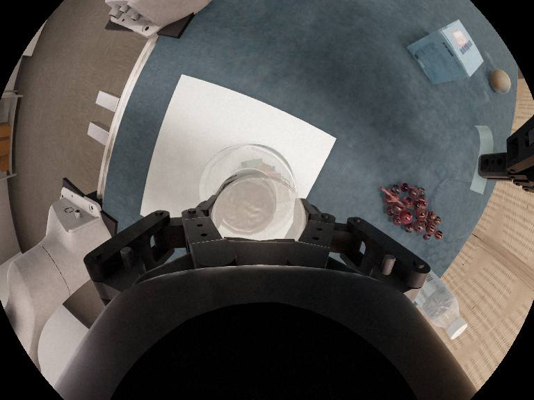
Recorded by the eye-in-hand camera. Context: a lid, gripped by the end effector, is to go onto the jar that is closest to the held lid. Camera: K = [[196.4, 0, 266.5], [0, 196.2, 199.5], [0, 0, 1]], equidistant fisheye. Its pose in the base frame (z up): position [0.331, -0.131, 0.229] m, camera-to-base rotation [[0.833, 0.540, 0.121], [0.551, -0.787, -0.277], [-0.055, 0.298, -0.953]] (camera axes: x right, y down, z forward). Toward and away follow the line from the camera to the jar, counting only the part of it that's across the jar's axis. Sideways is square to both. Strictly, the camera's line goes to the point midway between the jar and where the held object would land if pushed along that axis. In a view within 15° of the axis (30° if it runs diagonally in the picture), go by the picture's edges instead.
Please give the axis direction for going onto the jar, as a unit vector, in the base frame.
[0.00, 0.00, -1.00]

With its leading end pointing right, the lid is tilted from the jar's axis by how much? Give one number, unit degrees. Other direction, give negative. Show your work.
Leading end at [258, 219]
10 mm back along its center line: [258, 225]
If it were straight, that would be at [256, 225]
The difference has a component of 1.4 px right
At about 1.68 px/mm, that's 1.4 / 1.68 = 0.8 mm
Its rear end leans asin(0.8 / 10) = 5° that way, so its leading end points left
Answer: -5

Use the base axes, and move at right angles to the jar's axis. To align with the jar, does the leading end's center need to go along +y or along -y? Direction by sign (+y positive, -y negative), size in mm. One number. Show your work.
Move right ≈ -13.0 mm, along [0.98, 0.22, 0.00]
Move to the far side ≈ 9.4 mm, along [0.22, -0.98, 0.00]
y: -13.0 × 0.22 + 9.4 × -0.98 = -12.1 mm
Answer: -12.1

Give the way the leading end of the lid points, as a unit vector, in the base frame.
[-0.07, -0.06, -1.00]

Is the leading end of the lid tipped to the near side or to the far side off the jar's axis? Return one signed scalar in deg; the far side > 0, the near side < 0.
+2

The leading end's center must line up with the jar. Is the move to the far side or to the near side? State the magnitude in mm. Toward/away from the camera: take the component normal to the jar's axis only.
9.4 mm to the far side
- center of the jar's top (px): [243, 207]
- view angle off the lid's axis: 23°
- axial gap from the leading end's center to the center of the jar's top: 33.6 mm
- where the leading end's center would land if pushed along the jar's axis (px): [262, 203]
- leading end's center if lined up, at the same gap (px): [235, 224]
